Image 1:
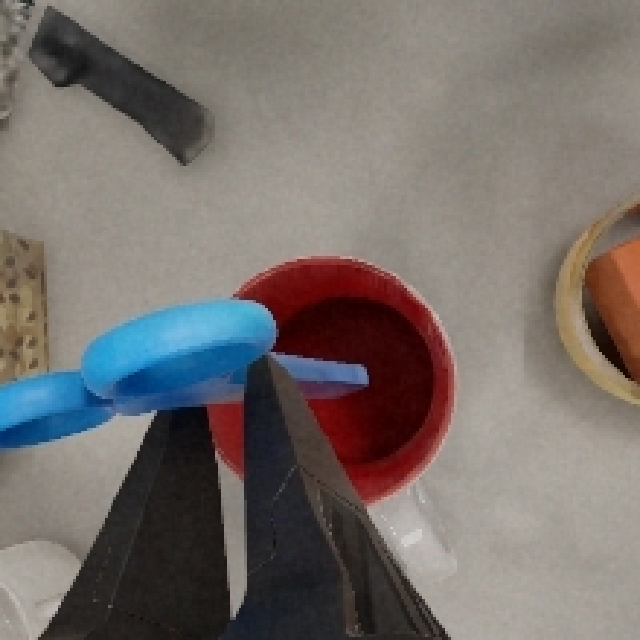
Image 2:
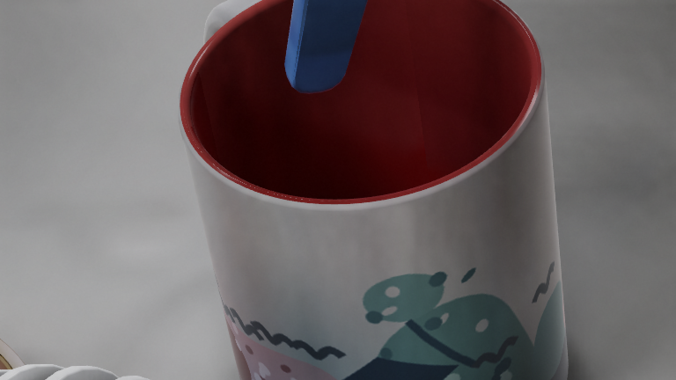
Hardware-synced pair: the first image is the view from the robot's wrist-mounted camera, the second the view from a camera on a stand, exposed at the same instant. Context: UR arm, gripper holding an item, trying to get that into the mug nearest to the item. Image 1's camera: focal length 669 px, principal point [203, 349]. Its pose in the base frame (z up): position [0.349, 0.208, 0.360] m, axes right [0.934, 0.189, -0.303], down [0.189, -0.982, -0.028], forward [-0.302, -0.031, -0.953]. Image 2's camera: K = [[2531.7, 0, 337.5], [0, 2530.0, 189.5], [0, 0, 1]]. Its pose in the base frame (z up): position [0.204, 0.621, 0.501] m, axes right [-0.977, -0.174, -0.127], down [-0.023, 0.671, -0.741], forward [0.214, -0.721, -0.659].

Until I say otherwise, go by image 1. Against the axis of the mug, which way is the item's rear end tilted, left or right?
left

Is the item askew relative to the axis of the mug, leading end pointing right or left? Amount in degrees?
17 deg right

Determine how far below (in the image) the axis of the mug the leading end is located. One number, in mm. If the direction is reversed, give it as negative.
-0.8

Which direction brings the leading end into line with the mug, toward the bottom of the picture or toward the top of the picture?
down

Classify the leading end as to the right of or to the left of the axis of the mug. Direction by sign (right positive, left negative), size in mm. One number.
10.8

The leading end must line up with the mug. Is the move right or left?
left

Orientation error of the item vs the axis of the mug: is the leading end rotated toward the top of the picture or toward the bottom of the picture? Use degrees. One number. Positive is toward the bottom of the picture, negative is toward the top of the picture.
1

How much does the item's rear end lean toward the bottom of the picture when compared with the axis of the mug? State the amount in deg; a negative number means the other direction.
-1
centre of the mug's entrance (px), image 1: [318, 384]
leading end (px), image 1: [353, 381]
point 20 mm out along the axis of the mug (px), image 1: [309, 385]
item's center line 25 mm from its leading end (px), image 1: [318, 381]
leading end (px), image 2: [310, 86]
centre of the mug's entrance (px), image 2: [359, 81]
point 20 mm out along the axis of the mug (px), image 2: [348, 10]
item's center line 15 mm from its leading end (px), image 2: [322, 34]
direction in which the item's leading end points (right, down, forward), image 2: [-0.18, 0.73, 0.67]
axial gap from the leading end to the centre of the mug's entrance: 0.7 mm
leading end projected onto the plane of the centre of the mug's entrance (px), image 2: [311, 89]
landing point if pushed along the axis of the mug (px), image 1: [353, 381]

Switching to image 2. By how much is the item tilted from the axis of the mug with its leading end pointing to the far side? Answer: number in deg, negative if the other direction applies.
3

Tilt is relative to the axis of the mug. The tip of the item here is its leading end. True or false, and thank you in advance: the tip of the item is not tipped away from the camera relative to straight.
False

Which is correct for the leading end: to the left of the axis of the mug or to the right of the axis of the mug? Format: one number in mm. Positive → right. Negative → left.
-10.9

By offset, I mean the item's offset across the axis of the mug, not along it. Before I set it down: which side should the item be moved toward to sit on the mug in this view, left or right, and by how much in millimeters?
Right, 10.9 millimeters
